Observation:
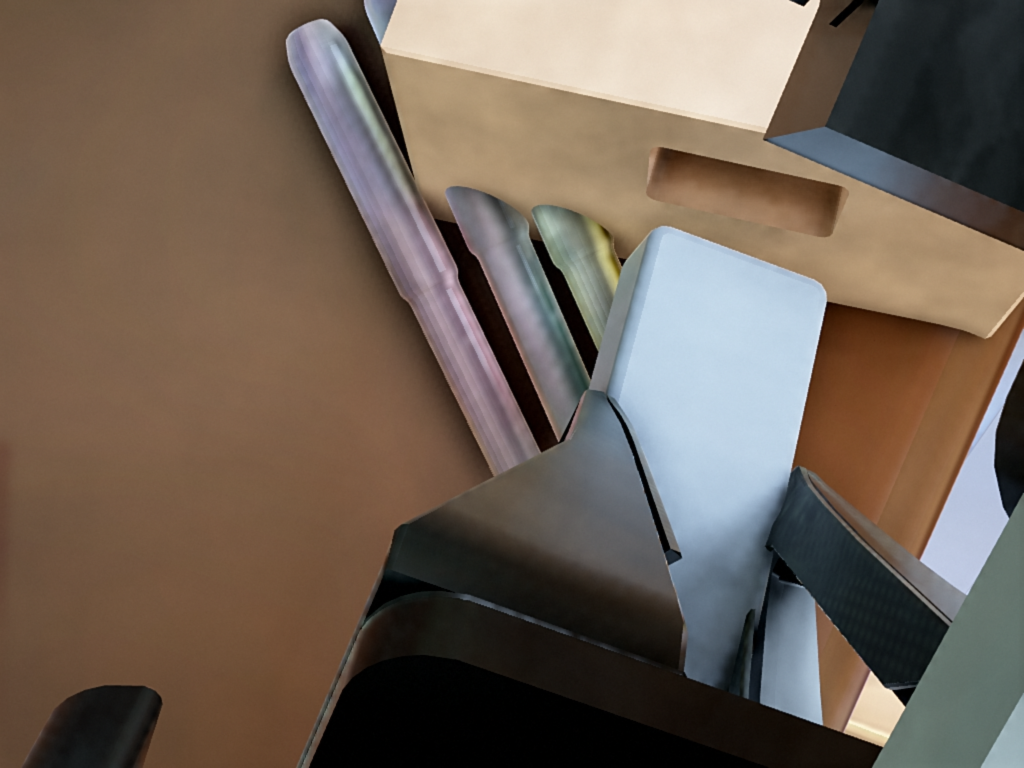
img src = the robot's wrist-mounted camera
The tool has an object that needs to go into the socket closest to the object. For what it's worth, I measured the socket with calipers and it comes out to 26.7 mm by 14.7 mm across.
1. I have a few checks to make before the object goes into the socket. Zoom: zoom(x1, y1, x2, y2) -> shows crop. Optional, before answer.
zoom(410, 60, 1000, 650)
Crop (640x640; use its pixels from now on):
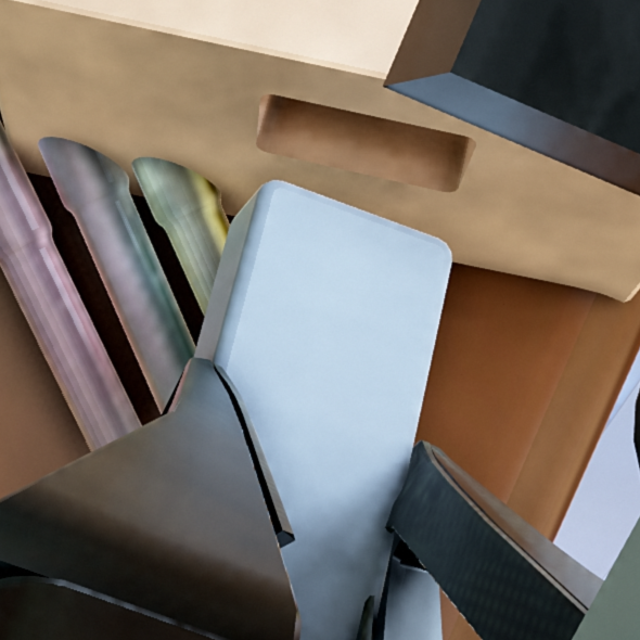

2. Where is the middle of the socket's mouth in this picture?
[361, 144]

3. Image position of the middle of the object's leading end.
[342, 226]

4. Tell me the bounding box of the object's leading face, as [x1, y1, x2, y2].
[233, 170, 458, 276]

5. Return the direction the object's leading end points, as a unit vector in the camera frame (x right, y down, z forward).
[0.27, -0.91, 0.32]

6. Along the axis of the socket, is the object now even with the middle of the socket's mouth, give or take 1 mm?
No

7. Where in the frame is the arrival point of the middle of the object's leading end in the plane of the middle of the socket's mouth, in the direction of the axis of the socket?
[358, 162]

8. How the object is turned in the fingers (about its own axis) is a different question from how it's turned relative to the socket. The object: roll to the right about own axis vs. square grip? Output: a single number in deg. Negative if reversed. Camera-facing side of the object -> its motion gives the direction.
0

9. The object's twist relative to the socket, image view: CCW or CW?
CW

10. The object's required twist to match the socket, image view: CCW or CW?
CCW

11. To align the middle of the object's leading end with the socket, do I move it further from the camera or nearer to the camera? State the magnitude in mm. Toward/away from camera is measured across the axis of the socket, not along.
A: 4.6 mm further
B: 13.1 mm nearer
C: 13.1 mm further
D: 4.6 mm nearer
D

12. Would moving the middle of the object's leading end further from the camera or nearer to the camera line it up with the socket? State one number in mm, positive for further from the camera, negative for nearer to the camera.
-4.6
